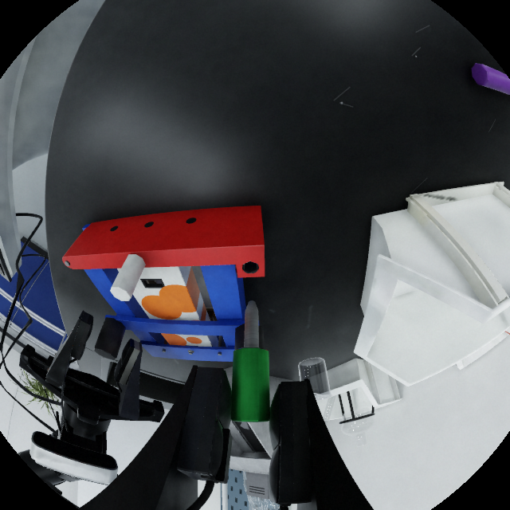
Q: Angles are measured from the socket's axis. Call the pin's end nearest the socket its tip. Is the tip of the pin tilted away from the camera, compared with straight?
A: No
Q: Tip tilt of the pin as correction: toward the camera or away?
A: As correction, the tip should be tilted 6° away from the camera.
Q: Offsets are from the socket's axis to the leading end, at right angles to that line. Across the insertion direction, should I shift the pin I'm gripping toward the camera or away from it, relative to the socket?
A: I should shift it away from the camera.
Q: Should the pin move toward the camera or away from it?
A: away
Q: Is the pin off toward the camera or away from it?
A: toward
